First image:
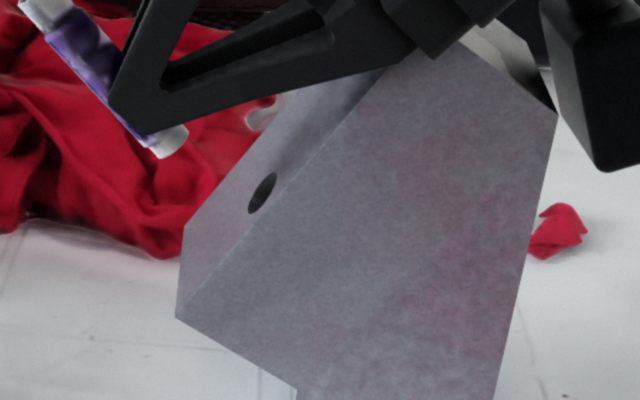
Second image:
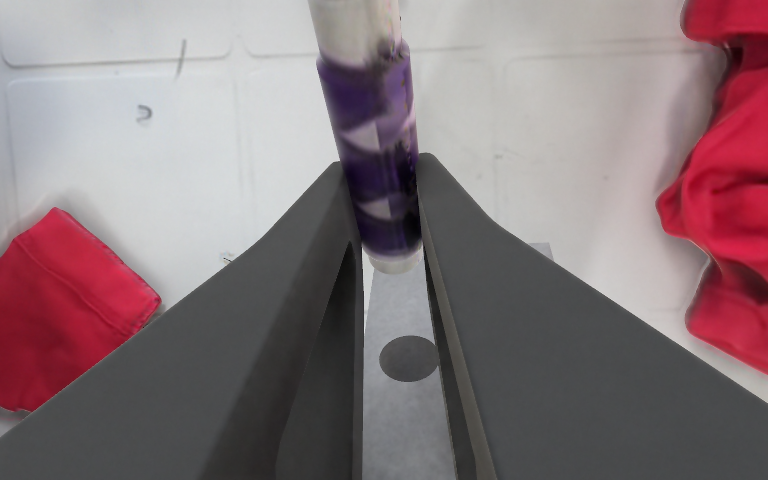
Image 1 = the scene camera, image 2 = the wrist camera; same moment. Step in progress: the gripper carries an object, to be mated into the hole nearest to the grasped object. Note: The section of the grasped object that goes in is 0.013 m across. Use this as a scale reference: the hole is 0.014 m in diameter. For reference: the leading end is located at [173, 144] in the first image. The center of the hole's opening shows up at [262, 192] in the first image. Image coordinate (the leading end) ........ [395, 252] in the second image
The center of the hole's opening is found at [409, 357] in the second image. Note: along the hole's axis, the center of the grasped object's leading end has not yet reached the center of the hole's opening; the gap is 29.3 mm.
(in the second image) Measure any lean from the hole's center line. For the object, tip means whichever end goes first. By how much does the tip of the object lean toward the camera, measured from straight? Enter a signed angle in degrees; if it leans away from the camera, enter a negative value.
-16°
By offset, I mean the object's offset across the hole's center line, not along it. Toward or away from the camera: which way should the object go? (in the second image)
Toward the camera
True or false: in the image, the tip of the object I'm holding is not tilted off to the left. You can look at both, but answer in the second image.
True
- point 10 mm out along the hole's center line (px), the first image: [234, 174]
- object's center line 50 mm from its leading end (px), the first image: [51, 10]
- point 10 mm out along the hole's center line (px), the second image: [405, 327]
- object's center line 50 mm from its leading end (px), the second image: [357, 23]
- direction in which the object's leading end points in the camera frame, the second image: [0.12, 0.61, 0.78]
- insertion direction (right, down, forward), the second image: [0.10, 0.80, 0.59]
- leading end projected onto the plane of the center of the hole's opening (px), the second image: [406, 350]
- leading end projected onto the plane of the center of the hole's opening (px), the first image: [258, 199]
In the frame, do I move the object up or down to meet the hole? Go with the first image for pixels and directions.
up
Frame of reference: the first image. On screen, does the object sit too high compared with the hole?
No
